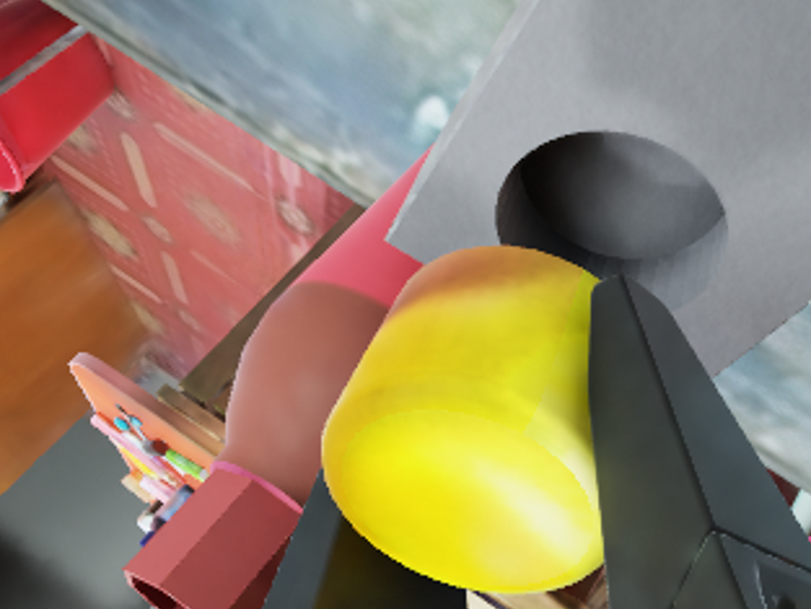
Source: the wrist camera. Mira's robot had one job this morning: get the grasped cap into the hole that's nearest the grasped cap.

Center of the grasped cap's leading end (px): (522,350)
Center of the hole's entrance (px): (608,234)
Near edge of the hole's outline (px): (640,136)
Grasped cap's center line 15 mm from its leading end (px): (492,431)
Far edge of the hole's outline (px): (583,315)
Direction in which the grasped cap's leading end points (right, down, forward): [0.22, -0.66, 0.72]
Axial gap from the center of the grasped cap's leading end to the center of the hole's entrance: 28.2 mm
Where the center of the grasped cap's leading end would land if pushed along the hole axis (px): (565,217)
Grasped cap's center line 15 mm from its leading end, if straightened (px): (493,440)

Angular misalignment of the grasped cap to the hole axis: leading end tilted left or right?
Right

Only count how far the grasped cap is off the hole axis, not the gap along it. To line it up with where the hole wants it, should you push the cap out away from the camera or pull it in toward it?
Push out

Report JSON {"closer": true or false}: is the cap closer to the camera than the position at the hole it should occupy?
{"closer": true}

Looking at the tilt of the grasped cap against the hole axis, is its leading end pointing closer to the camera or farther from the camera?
Farther

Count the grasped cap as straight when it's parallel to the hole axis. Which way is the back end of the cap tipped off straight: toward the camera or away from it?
The back end is tipped toward the camera.
